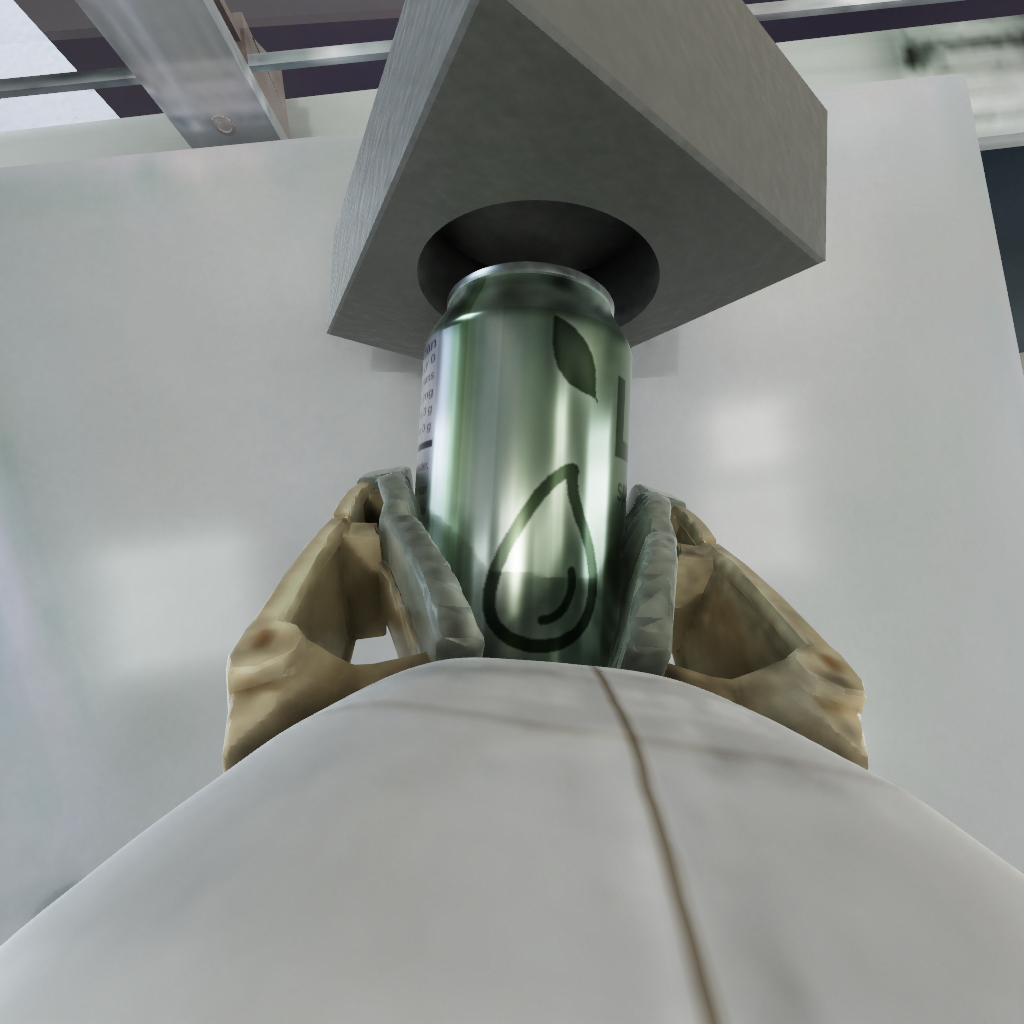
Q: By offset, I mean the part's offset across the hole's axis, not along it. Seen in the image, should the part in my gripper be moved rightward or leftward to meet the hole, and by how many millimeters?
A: Rightward, 1.6 mm
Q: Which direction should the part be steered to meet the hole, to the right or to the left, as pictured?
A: It should be steered to the right.
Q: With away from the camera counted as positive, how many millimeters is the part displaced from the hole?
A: 8.2 mm
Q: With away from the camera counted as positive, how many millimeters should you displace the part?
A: -8.2 mm
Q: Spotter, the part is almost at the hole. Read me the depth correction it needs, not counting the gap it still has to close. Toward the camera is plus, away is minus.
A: +8.2 mm
